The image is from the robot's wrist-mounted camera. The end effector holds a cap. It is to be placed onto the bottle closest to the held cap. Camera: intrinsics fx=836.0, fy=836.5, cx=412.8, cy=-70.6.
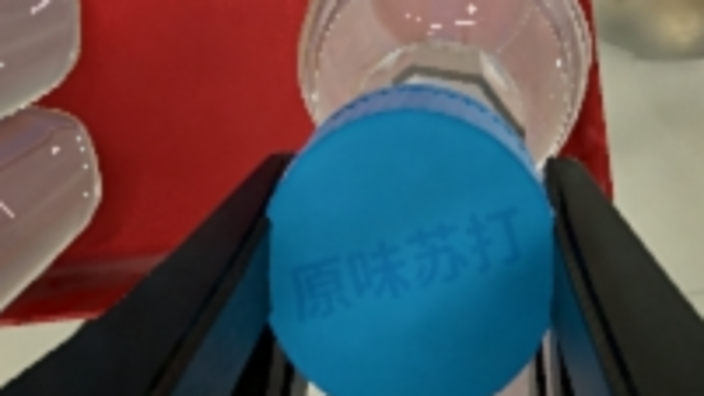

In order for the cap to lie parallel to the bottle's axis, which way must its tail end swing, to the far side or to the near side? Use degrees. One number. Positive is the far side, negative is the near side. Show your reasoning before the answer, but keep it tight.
If it were straight, the cap would be seen about 23° from end-on
It's seen about 13° from end-on
Its tail end leans 23 - 13 = 10° to the near side, so its leading end points to the far side
=> 10
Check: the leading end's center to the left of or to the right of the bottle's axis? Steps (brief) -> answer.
Leading end at (415, 216), bottle at (434, 153)
Gap along the axis ≈ 15.5 mm
Pushed straight on, it lands at (420, 169)
Its miss has a component of 11.8 px left
Scale that way ≈ 7.23 px/mm
Offset = 11.8 / 7.23 = 1.6 mm
=> Left
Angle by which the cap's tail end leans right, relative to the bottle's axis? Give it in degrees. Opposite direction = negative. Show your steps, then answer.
Leading end at (415, 216)
10 mm back along its center line: (412, 238)
If it were straight, that would be at (410, 254)
The difference has a component of 0.1 px right
At about 9.25 px/mm, that's 0.1 / 9.25 = 0.0 mm
Its tail end leans asin(0.0 / 10) = 0° that way
=> 0
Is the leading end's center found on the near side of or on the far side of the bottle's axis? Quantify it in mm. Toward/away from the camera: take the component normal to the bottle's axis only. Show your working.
Leading end at (415, 216), bottle at (434, 153)
Gap along the axis ≈ 15.5 mm
Pushed straight on, it lands at (420, 169)
Its miss has a component of 17.4 px to the far side
Scale that way ≈ 7.05 px/mm
Offset = 17.4 / 7.05 = 2.5 mm
=> Far side, 2.5 mm
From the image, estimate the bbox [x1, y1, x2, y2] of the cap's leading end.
[285, 84, 545, 352]
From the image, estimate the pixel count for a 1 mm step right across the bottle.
7.2
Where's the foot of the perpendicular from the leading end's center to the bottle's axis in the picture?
(430, 197)
